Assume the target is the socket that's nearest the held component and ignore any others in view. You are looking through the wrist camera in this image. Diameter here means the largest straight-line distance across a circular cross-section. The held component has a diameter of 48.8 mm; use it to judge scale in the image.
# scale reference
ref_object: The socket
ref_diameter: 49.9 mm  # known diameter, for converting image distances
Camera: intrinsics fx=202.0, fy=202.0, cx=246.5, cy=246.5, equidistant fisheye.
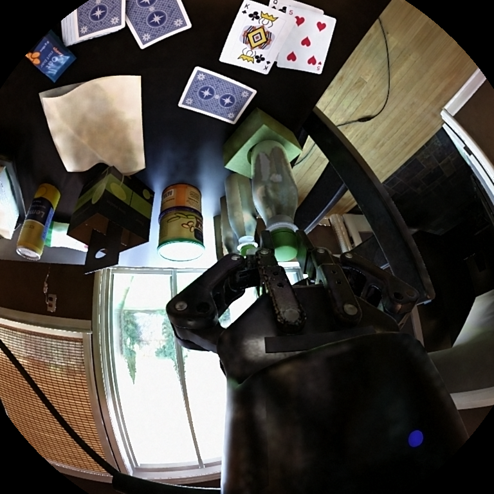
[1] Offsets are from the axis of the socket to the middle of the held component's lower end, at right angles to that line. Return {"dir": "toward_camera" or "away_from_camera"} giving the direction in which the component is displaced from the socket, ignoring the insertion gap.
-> {"dir": "toward_camera"}
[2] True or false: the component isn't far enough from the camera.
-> True
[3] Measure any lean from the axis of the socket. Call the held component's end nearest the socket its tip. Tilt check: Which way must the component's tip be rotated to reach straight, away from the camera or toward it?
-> The tip must be rotated 14° toward the camera.
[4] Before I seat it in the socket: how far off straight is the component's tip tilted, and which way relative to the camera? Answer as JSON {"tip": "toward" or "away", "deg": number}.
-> {"tip": "away", "deg": 14}
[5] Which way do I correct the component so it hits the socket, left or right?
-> left
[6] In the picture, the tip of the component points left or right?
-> right
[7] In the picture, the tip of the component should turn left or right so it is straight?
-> left
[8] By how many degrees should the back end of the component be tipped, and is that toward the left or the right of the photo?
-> 4°, toward the right.
